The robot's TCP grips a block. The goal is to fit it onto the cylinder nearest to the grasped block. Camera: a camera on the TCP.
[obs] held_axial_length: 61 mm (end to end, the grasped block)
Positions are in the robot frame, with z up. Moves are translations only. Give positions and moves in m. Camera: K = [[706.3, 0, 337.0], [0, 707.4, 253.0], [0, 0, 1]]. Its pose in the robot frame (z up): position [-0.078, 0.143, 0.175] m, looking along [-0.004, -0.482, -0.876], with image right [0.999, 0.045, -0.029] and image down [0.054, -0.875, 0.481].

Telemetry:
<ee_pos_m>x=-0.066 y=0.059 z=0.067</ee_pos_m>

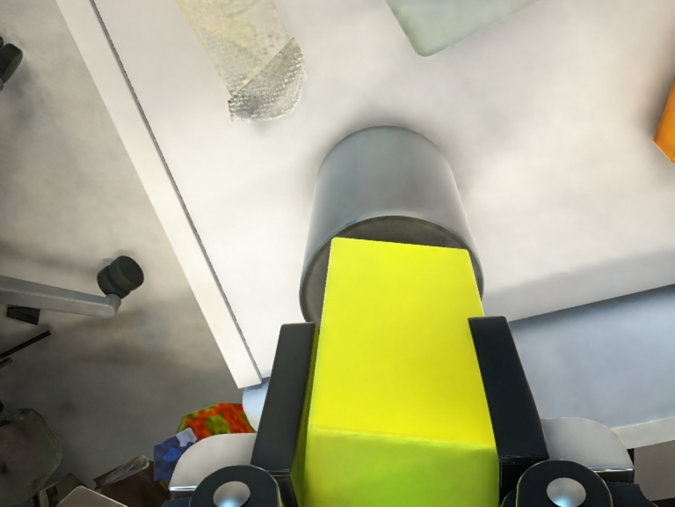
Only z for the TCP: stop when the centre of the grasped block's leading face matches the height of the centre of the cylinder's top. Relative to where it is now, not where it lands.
x=0.000 y=0.000 z=-0.008
